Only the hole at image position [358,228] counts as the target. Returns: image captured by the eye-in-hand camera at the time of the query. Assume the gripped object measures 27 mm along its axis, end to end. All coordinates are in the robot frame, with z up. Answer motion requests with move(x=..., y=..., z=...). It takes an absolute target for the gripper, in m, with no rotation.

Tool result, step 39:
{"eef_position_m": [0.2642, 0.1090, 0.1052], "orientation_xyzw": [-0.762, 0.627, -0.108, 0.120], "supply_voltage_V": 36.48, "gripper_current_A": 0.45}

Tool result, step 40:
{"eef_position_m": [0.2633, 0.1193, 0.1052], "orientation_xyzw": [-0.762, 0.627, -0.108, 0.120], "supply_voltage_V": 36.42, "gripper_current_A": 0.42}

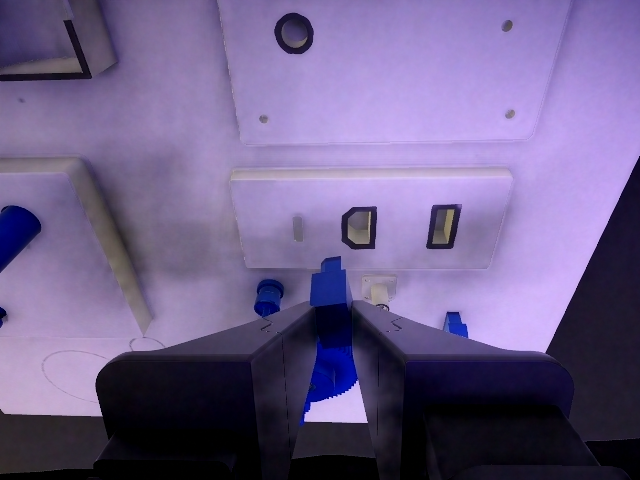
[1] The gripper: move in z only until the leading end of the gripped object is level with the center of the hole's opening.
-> move(x=0.2633, y=0.1193, z=0.0722)
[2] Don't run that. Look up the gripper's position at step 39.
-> [0.2642, 0.1090, 0.1052]
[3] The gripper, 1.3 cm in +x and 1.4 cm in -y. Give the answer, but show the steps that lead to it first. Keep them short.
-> Now at [0.2633, 0.1193, 0.1052]
Move by [0.0130, -0.0140, 0.0000]
x: 0.2633 + 0.0130 = 0.2763
y: 0.1193 - 0.0140 = 0.1053
z: 0.1052 + 0.0000 = 0.1052
Final answer: move(x=0.2763, y=0.1053, z=0.1052)
